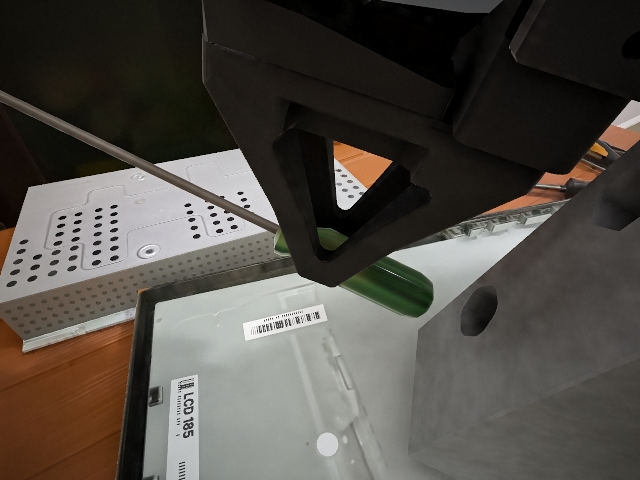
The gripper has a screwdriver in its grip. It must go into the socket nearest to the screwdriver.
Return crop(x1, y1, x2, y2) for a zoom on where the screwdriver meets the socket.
crop(320, 190, 560, 430)
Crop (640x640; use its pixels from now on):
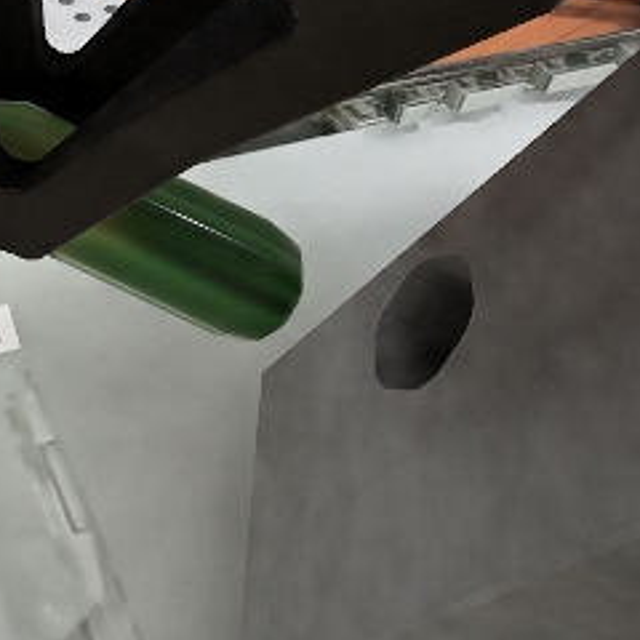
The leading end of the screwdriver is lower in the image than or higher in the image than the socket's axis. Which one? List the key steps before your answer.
Leading end at (289, 301), socket at (420, 321)
Gap along the axis ≈ 17.8 mm
Pushed straight in, it lands at (398, 355)
Its miss has a component of 40.3 px toward the bottom of the picture
Scale that way ≈ 7.03 px/mm
Offset = 40.3 / 7.03 = 5.7 mm
Answer: Lower
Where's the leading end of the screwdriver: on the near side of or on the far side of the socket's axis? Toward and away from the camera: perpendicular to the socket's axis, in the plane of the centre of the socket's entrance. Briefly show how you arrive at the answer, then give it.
Leading end at (289, 301), socket at (420, 321)
Gap along the axis ≈ 17.8 mm
Pushed straight in, it lands at (398, 355)
Its miss has a component of 4.2 px to the far side
Scale that way ≈ 3.77 px/mm
Offset = 4.2 / 3.77 = 1.1 mm
Answer: Far side
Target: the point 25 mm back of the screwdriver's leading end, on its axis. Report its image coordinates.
(131, 224)
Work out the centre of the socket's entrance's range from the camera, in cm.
14.6 cm
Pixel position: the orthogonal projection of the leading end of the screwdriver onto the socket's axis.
(310, 266)
